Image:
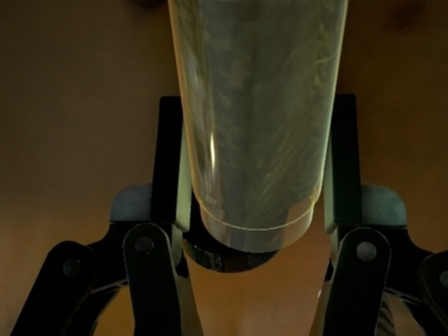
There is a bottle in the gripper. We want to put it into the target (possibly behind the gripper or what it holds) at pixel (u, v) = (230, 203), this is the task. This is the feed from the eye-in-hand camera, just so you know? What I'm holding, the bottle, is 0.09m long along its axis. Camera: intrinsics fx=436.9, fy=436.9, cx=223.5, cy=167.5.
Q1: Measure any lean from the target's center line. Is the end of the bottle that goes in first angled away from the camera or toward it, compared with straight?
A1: toward
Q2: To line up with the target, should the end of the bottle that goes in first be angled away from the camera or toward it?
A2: away
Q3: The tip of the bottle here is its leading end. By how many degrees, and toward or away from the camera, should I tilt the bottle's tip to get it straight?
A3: 4 degrees, away from the camera.
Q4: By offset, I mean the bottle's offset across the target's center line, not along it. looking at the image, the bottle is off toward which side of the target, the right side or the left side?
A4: the right side
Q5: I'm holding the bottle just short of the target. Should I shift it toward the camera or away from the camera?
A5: I should shift it away from the camera.
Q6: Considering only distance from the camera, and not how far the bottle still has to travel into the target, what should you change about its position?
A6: Move it farther from the camera
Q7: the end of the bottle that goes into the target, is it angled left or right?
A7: left
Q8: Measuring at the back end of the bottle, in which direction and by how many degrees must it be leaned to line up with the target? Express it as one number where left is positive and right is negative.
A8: +2°
